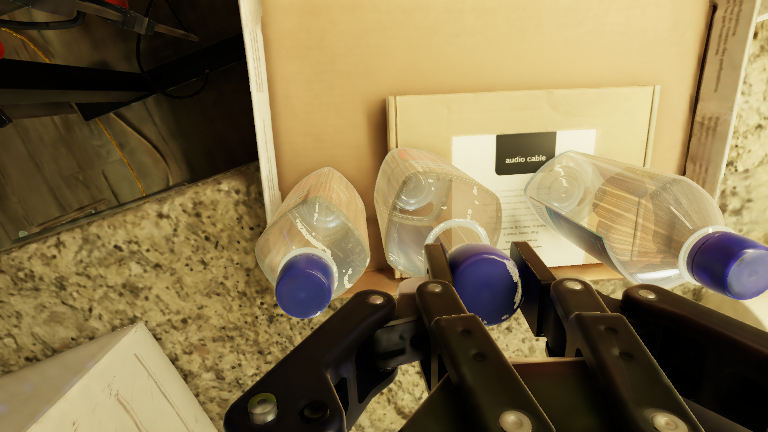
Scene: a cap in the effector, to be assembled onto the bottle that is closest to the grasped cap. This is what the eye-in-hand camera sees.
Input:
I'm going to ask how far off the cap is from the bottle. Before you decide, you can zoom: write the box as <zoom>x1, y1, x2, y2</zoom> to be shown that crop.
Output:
<zoom>410, 230, 520, 340</zoom>
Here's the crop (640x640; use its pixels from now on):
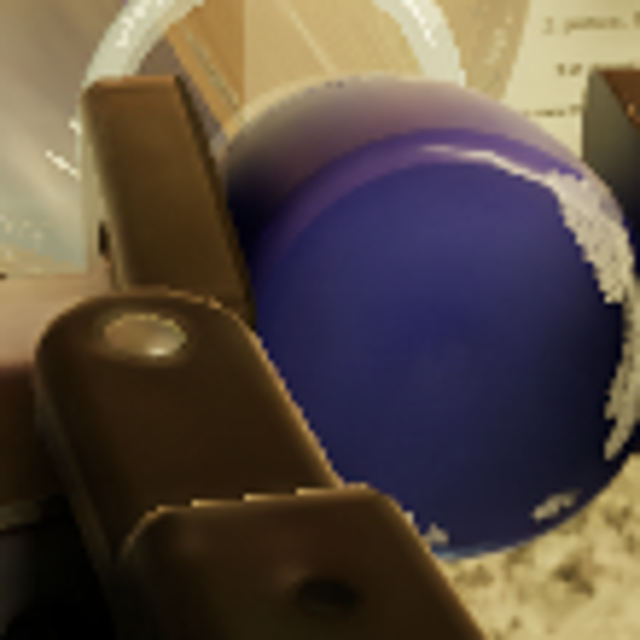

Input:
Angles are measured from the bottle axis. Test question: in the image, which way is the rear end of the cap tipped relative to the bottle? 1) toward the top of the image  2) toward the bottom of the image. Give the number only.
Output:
1

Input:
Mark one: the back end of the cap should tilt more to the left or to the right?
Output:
right

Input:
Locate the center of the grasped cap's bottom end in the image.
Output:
(375, 271)

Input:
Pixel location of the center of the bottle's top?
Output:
(332, 213)

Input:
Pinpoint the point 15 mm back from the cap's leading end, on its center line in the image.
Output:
(424, 326)

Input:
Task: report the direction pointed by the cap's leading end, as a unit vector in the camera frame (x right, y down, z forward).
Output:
[0.01, -0.09, 1.00]

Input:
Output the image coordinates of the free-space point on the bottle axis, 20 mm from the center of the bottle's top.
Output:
(413, 331)

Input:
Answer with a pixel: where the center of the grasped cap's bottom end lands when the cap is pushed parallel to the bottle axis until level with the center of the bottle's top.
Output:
(333, 211)
